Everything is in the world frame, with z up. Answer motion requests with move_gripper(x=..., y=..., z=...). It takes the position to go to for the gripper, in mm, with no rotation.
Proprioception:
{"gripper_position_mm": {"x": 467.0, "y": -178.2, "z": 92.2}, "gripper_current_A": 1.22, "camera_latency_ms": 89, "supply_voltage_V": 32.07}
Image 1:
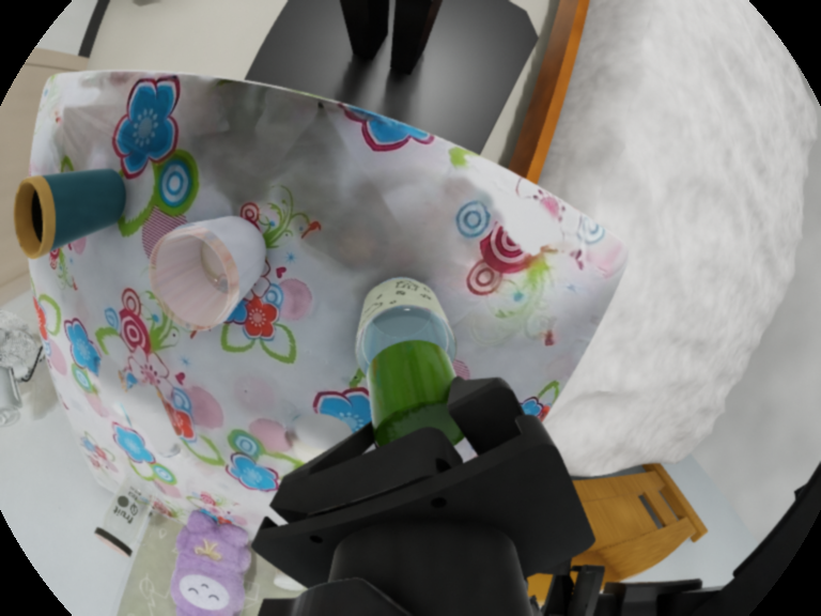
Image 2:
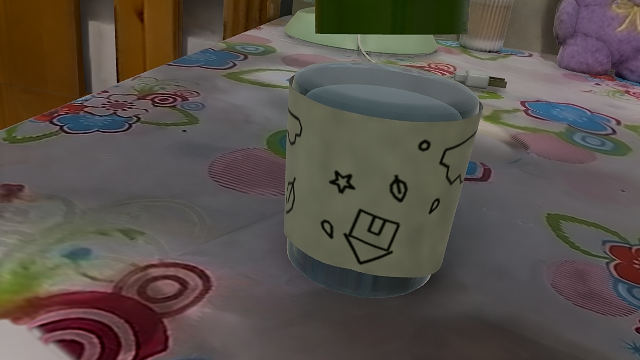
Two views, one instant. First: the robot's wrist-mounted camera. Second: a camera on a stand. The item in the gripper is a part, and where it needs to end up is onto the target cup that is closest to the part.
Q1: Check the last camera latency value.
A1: 89 ms
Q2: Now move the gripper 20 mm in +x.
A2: move_gripper(x=487.0, y=-178.2, z=92.2)
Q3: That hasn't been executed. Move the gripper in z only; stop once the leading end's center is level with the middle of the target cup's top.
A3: move_gripper(x=467.0, y=-178.2, z=76.5)
